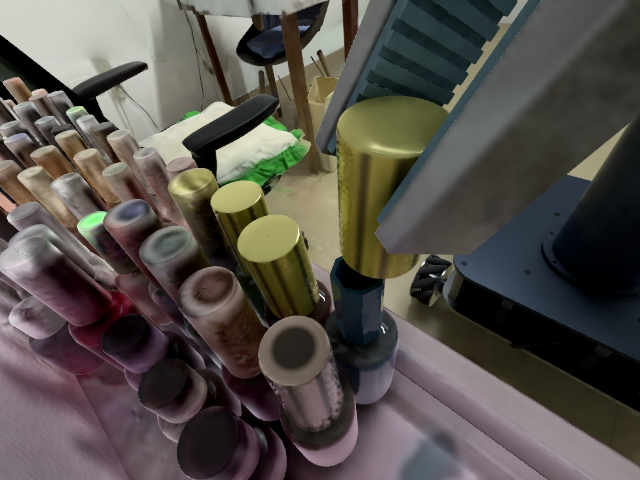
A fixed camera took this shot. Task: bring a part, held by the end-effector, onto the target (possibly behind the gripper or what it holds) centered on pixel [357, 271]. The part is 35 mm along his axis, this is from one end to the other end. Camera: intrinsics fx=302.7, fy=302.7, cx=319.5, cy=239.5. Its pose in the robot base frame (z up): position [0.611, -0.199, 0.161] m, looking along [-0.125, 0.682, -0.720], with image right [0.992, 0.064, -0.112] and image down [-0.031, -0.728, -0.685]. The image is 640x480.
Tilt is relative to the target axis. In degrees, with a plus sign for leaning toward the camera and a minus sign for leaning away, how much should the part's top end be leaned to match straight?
-4°
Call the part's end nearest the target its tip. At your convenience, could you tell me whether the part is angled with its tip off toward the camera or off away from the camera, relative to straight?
Away
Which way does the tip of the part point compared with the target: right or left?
Left
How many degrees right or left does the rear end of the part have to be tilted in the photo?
3° left.
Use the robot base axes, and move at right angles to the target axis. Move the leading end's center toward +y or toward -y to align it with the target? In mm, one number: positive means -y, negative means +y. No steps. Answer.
0
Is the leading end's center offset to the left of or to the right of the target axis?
Right
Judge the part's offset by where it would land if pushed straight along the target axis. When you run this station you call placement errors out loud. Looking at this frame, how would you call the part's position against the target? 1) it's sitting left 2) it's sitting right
2
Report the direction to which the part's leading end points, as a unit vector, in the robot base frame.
[-0.04, 0.08, -1.00]
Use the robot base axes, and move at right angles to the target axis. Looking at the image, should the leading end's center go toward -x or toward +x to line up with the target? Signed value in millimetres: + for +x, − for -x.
-6
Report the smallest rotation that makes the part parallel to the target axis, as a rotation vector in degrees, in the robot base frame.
[-4, -3, 0]
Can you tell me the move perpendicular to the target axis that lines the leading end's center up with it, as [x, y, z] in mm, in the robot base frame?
[-5.9, -0.3, 0.0]
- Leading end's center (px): [379, 245]
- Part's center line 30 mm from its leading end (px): [392, 147]
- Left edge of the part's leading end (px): [339, 244]
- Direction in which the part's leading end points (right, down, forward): [0.07, 0.63, 0.77]
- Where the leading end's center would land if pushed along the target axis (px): [378, 270]
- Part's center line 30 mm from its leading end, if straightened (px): [384, 141]
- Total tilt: 5°
